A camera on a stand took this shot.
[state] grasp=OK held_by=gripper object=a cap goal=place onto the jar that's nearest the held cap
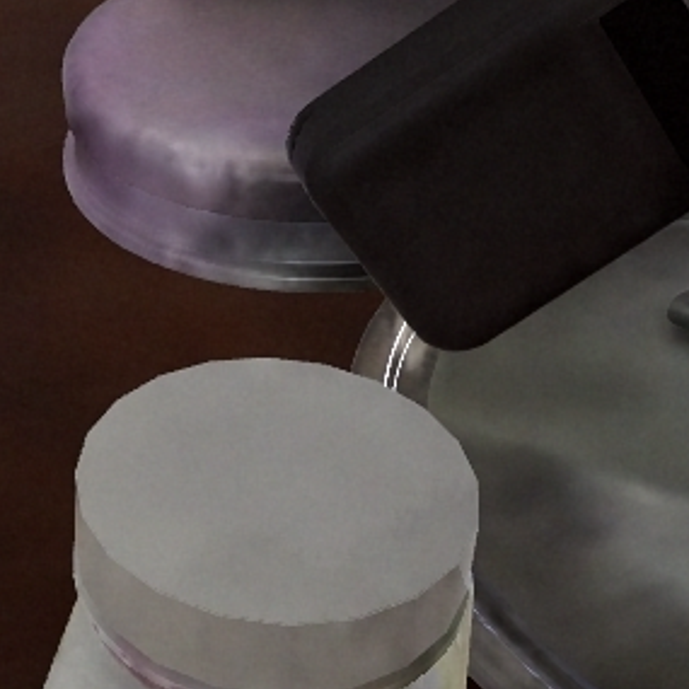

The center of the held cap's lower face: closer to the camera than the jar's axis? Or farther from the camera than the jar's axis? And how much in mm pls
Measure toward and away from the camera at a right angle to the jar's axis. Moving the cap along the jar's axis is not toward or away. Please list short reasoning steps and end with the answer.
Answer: Lower end at [324, 150], jar at [276, 476]
Gap along the axis ≈ 35.4 mm
Pushed straight on, it lands at [295, 472]
Its miss has a component of 6.3 px farther from the camera
Scale that way ≈ 6.77 px/mm
Offset = 6.3 / 6.77 = 0.9 mm
So: farther, 0.9 mm
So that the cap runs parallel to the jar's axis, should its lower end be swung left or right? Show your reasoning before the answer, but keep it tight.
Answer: Lower end at [324, 150]
10 mm back along its center line: [322, 42]
If it were straight, that would be at [334, 42]
The difference has a component of 11.9 px left
At about 12.32 px/mm, that's 11.9 / 12.32 = 1.0 mm
Its upper end leans asin(1.0 / 10) = 6° that way, so its lower end points right
So: left
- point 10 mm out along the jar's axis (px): [283, 393]
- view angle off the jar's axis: 50°
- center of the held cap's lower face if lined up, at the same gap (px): [302, 153]
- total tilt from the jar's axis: 6°
